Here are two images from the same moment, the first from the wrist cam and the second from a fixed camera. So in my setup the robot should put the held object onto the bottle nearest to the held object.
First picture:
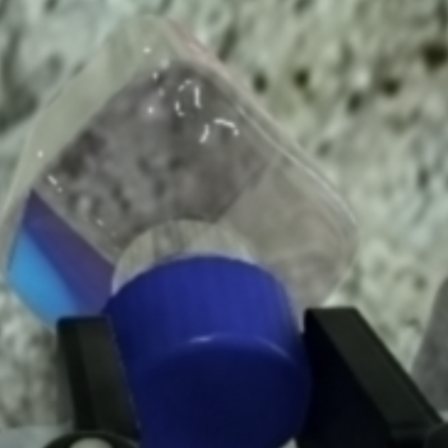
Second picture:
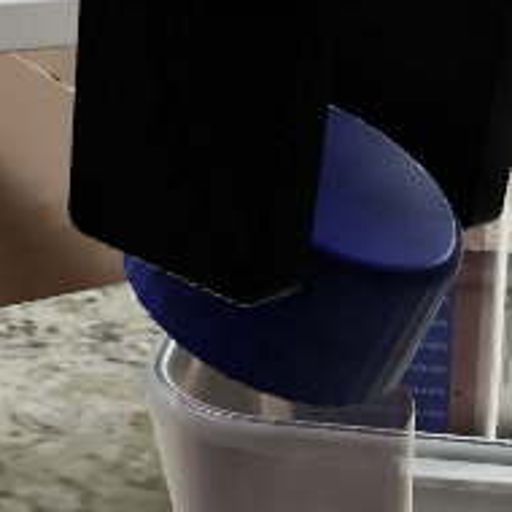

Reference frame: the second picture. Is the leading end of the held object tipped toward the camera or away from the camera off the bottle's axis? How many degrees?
Away, 11°
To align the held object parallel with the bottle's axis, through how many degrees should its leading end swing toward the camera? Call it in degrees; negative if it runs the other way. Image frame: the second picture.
11
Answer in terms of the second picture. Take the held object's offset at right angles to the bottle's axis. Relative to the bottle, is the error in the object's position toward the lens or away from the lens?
Away from the lens
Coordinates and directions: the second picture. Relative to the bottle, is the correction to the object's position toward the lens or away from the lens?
Toward the lens
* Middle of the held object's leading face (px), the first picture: (194, 333)
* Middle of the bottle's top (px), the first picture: (192, 327)
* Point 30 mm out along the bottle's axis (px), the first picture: (208, 397)
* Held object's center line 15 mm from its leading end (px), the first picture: (209, 405)
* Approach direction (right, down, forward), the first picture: [0.08, -0.34, 0.94]
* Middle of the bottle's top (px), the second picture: (295, 399)
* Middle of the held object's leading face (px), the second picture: (270, 302)
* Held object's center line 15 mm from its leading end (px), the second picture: (326, 189)
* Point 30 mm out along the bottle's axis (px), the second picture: (292, 124)
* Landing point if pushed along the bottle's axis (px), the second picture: (271, 393)
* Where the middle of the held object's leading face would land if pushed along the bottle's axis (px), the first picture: (189, 311)
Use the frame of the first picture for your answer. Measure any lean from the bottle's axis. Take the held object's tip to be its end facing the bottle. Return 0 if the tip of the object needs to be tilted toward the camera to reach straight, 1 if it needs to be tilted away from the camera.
1
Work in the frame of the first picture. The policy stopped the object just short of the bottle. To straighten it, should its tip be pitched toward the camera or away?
Its tip should be pitched away from the camera.
